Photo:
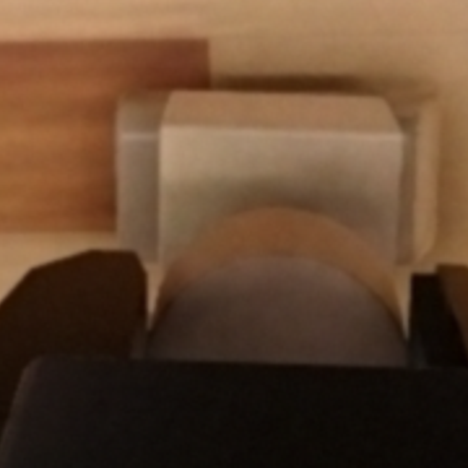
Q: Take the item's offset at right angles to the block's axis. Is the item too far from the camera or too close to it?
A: Too far from the camera, by 2.2 mm.

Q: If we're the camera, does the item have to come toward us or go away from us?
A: toward us

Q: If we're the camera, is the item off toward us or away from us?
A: away from us
